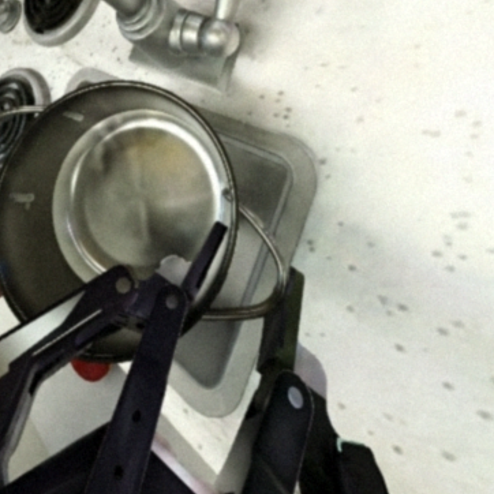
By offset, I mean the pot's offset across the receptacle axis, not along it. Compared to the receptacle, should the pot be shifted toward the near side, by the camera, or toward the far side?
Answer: Toward the far side, 33 mm.
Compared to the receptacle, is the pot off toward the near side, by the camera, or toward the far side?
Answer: Toward the near side, 33 mm.
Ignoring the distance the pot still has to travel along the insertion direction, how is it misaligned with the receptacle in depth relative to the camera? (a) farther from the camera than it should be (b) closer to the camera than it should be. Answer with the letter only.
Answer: b
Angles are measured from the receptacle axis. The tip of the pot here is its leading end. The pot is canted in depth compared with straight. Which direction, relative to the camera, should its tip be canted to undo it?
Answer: Toward the camera
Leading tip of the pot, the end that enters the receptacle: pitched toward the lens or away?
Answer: Away
